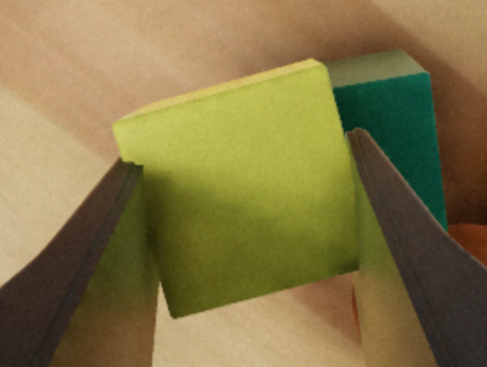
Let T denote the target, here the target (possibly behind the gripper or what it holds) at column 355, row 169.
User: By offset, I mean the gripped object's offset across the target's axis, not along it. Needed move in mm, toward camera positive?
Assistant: -4.8 mm
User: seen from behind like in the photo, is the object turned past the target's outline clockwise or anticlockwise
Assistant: anticlockwise
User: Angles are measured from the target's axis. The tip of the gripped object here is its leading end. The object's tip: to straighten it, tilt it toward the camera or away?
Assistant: Toward, by 7°.
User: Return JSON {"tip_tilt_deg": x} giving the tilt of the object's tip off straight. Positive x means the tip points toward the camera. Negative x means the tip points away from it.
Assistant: {"tip_tilt_deg": -7}
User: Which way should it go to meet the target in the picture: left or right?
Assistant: Right
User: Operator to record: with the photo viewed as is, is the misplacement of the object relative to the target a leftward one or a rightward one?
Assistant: Leftward
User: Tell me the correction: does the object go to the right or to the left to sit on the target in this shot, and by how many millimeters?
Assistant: To the right, 17.3 millimeters
